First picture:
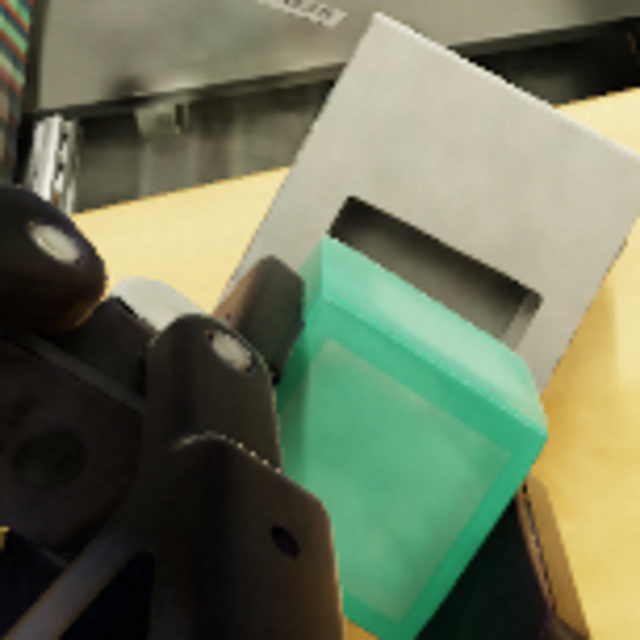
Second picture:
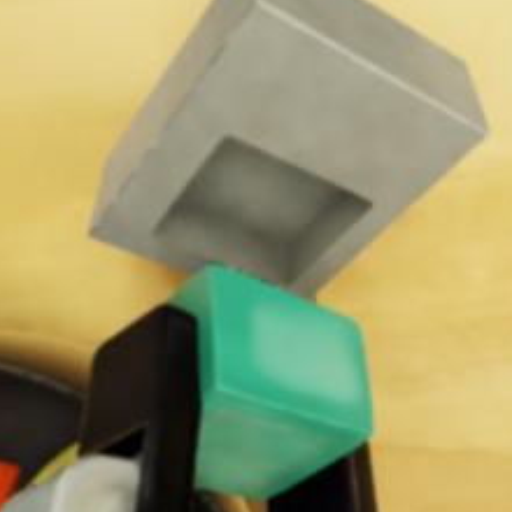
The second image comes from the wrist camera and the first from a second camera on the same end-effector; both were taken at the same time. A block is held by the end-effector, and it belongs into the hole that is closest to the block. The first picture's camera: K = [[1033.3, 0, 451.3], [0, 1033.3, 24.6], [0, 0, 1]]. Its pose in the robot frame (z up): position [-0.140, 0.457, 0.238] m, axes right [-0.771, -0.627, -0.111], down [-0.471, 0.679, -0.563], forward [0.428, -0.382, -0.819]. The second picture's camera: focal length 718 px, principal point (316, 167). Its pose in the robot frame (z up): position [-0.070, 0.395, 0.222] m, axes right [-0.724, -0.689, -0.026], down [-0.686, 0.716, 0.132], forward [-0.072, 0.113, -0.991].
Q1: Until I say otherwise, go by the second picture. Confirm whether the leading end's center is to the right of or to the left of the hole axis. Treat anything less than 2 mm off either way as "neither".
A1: Left
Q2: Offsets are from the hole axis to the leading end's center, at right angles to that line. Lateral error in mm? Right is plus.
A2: -4 mm
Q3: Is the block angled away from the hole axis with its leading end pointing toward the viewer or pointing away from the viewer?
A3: Toward
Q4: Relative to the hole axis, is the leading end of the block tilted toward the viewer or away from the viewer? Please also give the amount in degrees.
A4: Toward, 3°
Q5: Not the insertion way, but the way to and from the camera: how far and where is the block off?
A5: 2 mm too close to the camera
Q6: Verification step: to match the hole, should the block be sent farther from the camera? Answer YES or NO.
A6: YES
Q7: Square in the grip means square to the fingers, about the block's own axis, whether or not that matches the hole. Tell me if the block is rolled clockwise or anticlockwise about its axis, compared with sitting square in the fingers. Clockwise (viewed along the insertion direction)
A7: Anticlockwise
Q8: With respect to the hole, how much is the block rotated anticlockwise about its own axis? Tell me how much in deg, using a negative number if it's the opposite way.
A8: -6
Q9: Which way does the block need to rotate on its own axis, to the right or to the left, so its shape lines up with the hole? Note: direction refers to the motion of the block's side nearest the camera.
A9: Left
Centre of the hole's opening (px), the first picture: (397, 335)
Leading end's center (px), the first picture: (362, 390)
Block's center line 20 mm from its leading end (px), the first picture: (357, 454)
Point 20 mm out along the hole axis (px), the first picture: (394, 374)
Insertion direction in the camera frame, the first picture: [-0.03, 0.00, 1.00]
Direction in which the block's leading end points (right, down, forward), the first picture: [-0.05, -0.05, 1.00]
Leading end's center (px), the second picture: (238, 332)
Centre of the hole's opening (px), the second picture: (260, 219)
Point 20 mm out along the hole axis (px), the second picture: (259, 288)
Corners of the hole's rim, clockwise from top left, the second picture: (226, 132), (375, 203), (286, 289), (146, 234)
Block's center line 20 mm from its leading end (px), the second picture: (237, 431)
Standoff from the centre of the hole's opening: 32 mm
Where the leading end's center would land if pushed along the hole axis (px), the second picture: (242, 212)
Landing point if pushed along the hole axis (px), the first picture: (373, 325)
